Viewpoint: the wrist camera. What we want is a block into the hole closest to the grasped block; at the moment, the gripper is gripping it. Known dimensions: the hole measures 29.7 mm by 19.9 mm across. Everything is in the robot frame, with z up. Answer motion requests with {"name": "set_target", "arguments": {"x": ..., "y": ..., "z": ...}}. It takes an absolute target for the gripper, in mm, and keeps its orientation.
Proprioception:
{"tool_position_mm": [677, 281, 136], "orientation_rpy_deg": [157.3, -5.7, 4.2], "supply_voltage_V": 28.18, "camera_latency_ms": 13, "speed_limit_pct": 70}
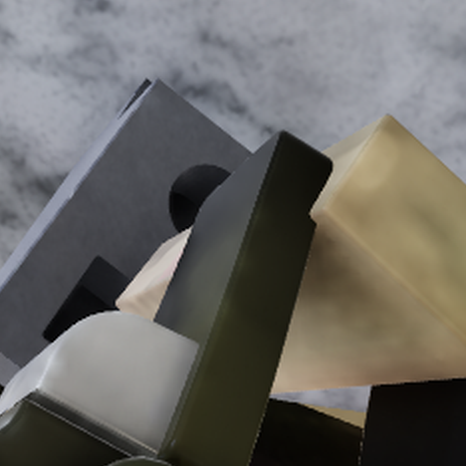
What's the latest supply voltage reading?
28.18 V
